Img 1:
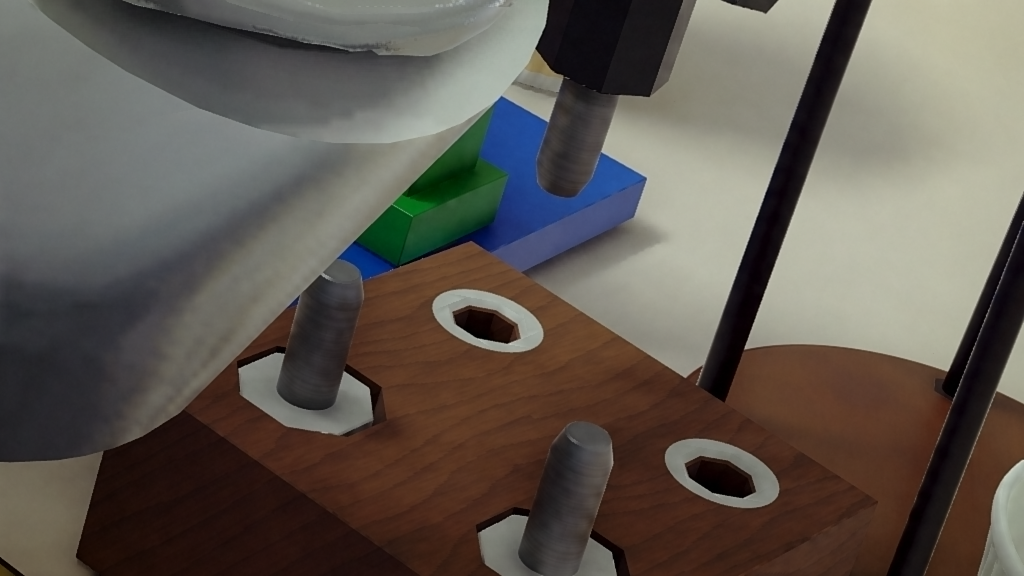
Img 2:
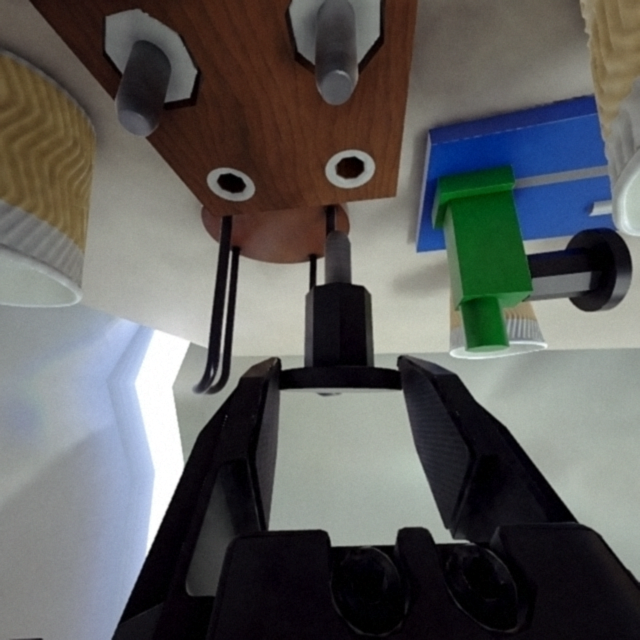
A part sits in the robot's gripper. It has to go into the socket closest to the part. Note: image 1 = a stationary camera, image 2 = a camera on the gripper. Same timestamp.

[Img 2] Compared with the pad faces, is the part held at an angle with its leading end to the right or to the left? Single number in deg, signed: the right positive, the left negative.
1
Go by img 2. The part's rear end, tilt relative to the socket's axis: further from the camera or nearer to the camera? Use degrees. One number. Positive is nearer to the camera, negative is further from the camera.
-1
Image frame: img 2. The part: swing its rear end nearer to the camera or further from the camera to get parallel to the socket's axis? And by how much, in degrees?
Nearer, 1°
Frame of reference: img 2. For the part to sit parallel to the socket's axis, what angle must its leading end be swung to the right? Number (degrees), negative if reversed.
0
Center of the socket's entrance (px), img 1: [488, 320]
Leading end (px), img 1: [557, 187]
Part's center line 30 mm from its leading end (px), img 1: [610, 32]
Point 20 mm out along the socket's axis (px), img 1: [519, 222]
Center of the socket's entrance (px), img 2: [349, 170]
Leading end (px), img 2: [337, 235]
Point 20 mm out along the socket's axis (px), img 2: [351, 212]
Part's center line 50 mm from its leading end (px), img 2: [339, 366]
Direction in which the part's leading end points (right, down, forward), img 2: [0.01, -0.96, 0.27]
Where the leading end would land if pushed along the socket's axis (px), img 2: [336, 170]
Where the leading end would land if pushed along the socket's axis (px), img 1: [508, 337]
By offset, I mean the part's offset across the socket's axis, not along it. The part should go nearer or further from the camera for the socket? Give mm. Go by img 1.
Further, 3 mm.
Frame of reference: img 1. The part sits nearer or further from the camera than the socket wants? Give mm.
Nearer, 3 mm.
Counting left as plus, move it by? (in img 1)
4 mm
